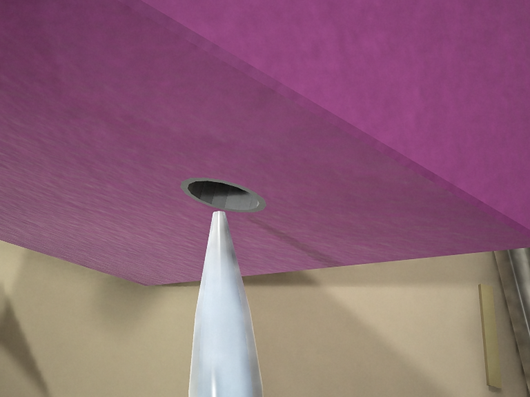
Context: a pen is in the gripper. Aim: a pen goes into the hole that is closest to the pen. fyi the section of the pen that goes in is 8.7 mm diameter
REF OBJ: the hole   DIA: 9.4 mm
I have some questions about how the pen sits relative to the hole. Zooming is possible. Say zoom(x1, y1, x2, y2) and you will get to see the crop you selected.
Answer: zoom(60, 100, 350, 390)
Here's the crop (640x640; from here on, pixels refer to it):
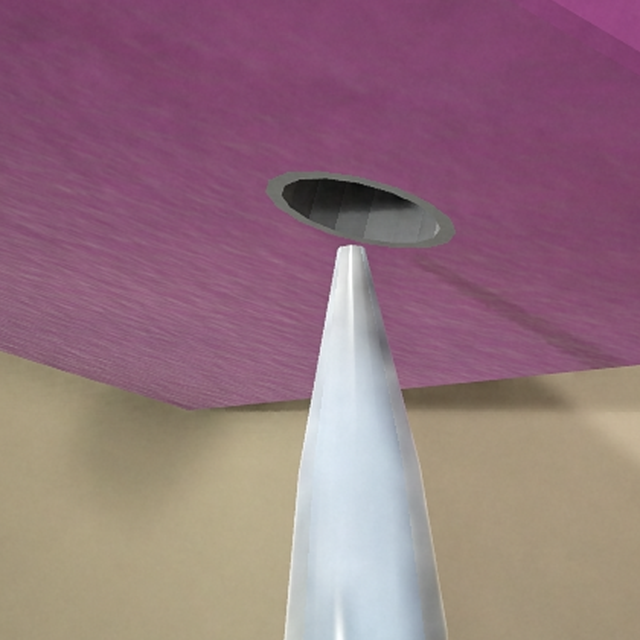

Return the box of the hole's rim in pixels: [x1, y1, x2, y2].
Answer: [282, 178, 438, 242]

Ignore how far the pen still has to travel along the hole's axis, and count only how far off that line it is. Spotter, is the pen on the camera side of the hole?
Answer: No

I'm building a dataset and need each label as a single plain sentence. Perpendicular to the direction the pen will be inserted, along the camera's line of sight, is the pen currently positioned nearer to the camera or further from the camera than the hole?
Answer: It is positioned further from the camera.

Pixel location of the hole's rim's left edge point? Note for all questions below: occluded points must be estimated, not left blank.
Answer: (281, 192)

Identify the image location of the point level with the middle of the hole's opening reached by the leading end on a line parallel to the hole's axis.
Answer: (357, 223)

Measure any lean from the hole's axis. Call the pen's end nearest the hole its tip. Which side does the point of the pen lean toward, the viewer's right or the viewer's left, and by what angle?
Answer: The viewer's left, 16°

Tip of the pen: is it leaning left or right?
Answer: Left.

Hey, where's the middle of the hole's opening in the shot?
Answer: (360, 212)

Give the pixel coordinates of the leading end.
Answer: (351, 249)
